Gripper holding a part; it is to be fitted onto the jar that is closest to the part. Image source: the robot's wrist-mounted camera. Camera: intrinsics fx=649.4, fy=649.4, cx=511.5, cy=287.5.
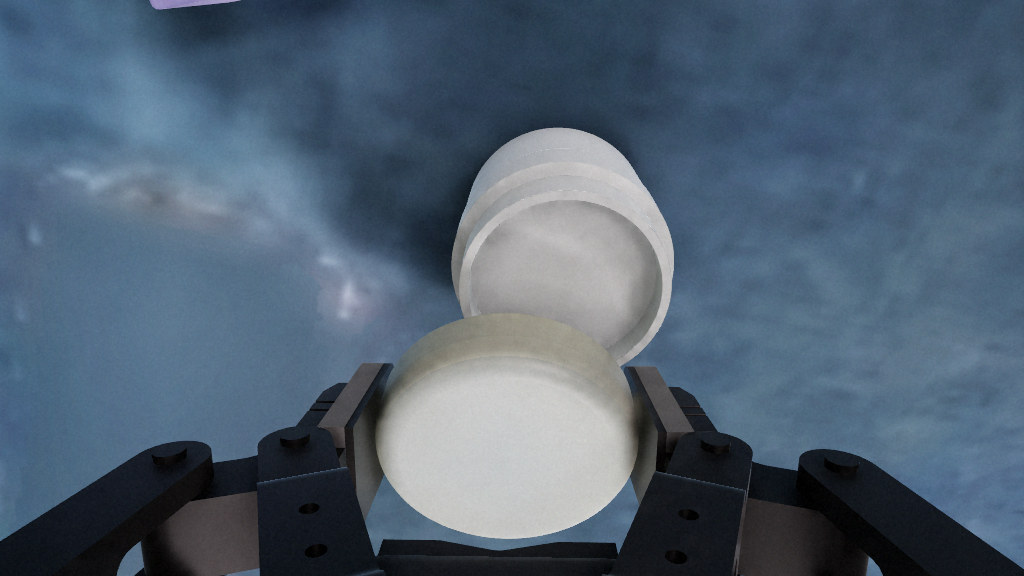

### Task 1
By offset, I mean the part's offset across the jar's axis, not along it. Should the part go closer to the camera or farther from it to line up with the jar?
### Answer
Closer
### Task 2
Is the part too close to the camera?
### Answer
No.
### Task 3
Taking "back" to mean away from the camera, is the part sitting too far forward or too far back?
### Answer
too far back
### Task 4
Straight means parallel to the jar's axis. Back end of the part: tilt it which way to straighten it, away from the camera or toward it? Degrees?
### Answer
Toward the camera, 6°
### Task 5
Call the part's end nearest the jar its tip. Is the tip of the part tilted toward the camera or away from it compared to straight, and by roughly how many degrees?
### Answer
Toward the camera, 6°
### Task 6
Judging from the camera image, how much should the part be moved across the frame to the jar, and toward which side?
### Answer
13 mm toward the right
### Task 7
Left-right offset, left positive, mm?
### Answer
13 mm
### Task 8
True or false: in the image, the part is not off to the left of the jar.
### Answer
False
